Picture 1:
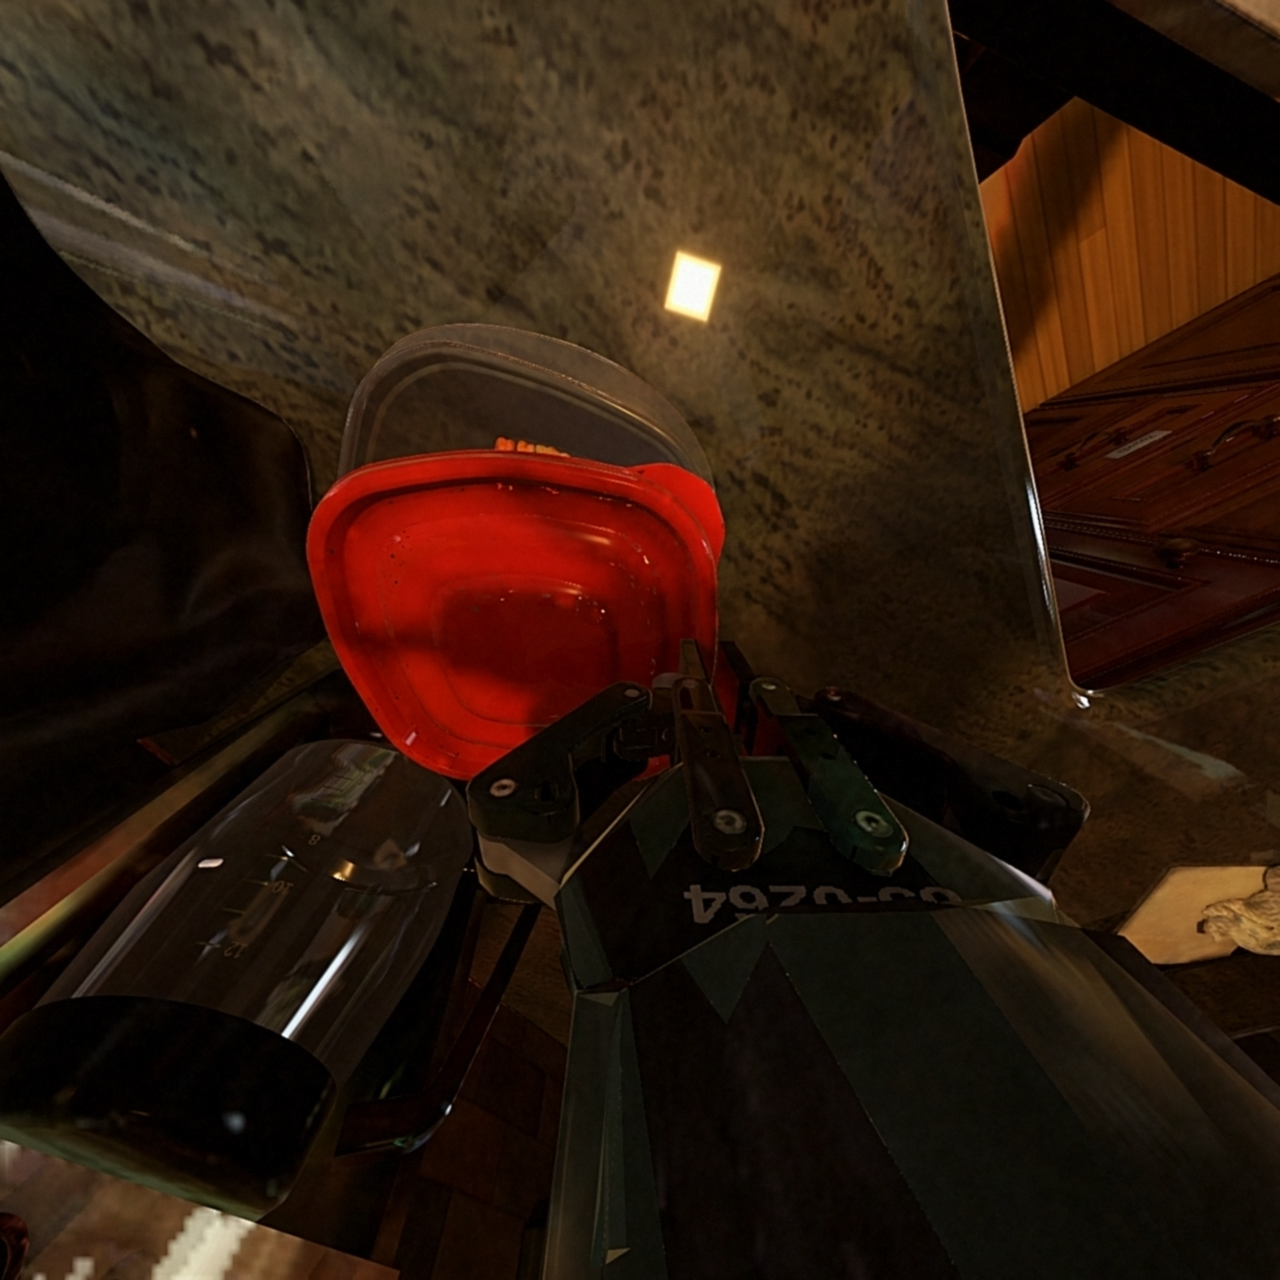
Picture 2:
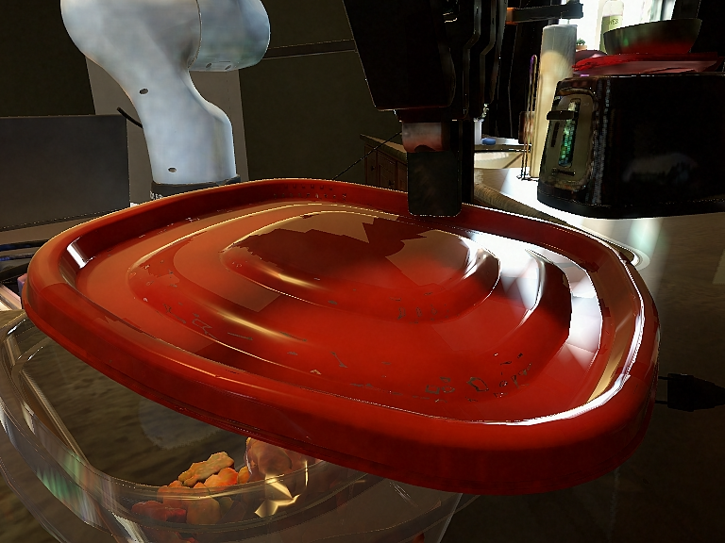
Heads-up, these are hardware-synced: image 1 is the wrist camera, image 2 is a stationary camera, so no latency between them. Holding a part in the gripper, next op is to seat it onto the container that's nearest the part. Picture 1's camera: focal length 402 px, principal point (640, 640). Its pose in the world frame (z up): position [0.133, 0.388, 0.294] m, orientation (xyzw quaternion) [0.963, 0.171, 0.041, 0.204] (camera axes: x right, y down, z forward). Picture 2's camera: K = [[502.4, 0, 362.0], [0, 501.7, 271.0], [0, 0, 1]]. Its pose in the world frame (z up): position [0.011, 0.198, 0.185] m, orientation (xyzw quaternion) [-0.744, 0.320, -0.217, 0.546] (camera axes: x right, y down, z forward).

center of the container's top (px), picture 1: (518, 570)
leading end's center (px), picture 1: (538, 647)
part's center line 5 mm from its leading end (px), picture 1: (535, 654)
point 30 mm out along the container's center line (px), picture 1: (496, 590)
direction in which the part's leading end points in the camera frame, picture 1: [0.01, -0.53, 0.85]
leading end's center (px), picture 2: (363, 265)
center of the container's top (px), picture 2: (272, 308)
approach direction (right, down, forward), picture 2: [0.03, 0.95, 0.31]
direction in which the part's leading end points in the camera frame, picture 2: [-0.09, 0.92, 0.38]
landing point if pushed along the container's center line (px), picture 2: (364, 310)
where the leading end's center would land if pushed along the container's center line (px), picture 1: (545, 633)

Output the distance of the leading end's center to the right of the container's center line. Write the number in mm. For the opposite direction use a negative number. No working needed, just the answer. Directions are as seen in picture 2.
30.3

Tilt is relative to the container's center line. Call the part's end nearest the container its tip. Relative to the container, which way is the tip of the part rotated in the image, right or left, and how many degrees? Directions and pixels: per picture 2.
Left, 6 degrees

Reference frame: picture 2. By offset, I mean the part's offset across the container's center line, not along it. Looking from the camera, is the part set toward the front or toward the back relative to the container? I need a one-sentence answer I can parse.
It is set toward the front.

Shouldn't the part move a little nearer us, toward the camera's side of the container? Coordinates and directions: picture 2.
No

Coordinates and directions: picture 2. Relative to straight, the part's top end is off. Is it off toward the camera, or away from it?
toward

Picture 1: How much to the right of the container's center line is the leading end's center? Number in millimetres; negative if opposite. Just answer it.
8.8
